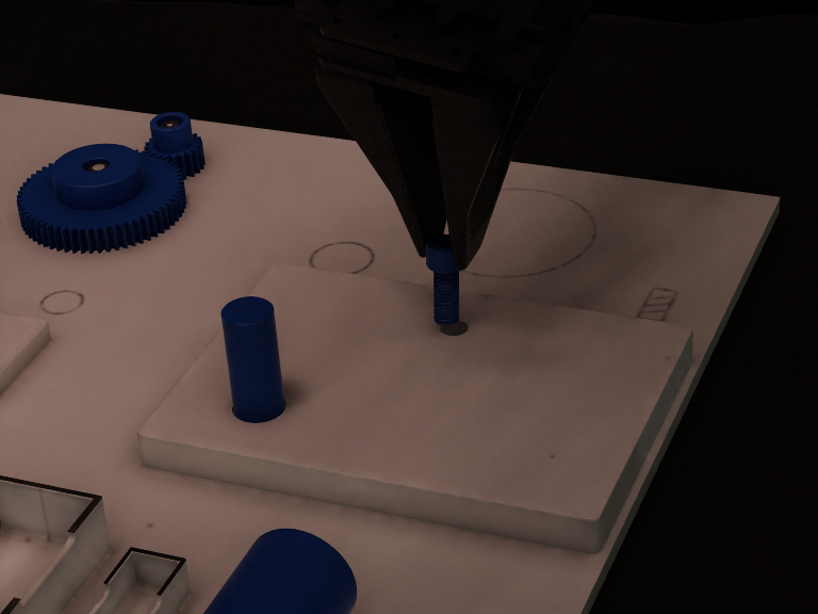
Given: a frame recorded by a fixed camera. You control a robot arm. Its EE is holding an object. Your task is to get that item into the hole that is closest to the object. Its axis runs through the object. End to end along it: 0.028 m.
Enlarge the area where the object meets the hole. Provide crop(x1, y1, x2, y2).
crop(400, 240, 530, 370)
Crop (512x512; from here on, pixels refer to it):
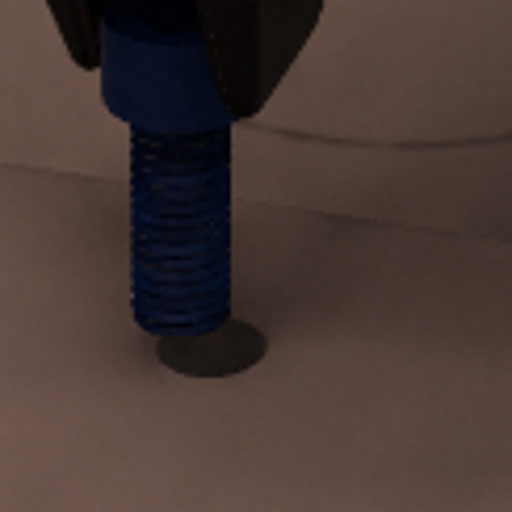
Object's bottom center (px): (180, 313)
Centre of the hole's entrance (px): (212, 346)
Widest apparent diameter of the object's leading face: 99 px
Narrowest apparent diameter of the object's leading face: 48 px
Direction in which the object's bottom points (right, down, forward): [0.01, 0.88, 0.48]
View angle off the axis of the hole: 56.7 degrees
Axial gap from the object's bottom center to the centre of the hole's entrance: 4 mm
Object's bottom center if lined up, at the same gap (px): (209, 310)
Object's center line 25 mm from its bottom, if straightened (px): (164, 56)
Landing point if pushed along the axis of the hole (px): (183, 349)

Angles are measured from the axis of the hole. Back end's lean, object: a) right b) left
a

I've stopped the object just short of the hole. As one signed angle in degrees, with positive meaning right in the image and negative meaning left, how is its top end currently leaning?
2.9°

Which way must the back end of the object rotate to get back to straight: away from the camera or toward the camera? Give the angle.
Toward the camera, 3.8°

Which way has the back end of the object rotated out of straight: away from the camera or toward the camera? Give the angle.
Away from the camera, 3.8°
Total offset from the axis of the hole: 2 mm
